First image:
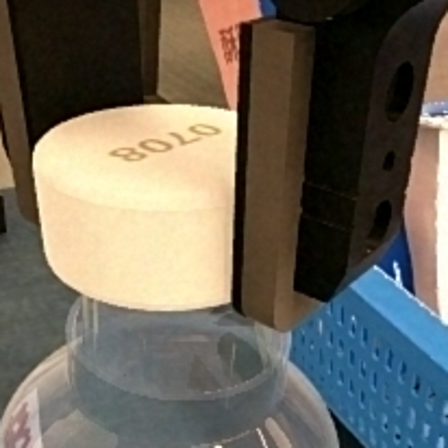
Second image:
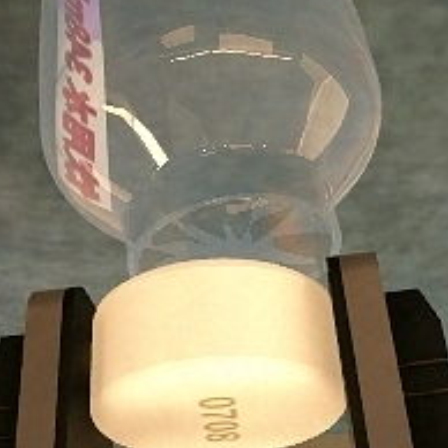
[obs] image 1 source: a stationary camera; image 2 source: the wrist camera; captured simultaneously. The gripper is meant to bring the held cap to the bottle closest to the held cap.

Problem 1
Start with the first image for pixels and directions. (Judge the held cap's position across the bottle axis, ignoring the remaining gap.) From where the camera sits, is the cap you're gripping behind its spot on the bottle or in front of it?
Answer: Behind
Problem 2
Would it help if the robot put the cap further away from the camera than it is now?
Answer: No
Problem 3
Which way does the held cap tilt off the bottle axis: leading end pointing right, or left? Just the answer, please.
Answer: Right
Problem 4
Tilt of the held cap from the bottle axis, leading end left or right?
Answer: Right
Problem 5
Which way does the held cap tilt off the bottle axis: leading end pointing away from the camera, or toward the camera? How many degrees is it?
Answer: Toward, 2 deg
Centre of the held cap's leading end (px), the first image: (171, 249)
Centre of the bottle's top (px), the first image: (184, 282)
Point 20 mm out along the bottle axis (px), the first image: (194, 153)
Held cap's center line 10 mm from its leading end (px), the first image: (169, 186)
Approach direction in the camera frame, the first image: [-0.12, 0.80, 0.58]
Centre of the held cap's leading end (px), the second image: (214, 315)
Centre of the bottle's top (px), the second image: (243, 301)
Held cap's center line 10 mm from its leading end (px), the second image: (217, 377)
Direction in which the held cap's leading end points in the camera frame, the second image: [-0.06, -0.85, 0.52]
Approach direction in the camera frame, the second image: [-0.14, -0.83, 0.54]
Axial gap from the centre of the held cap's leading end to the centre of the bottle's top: 2.7 mm
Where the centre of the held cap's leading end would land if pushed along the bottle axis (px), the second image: (212, 300)
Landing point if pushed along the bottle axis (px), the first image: (170, 264)
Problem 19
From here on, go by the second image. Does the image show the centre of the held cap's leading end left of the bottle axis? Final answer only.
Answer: Yes
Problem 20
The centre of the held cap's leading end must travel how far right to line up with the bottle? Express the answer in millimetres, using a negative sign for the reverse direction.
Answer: 4.6
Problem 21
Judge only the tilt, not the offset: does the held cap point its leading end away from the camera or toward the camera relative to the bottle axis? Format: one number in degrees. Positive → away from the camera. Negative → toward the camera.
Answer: -1
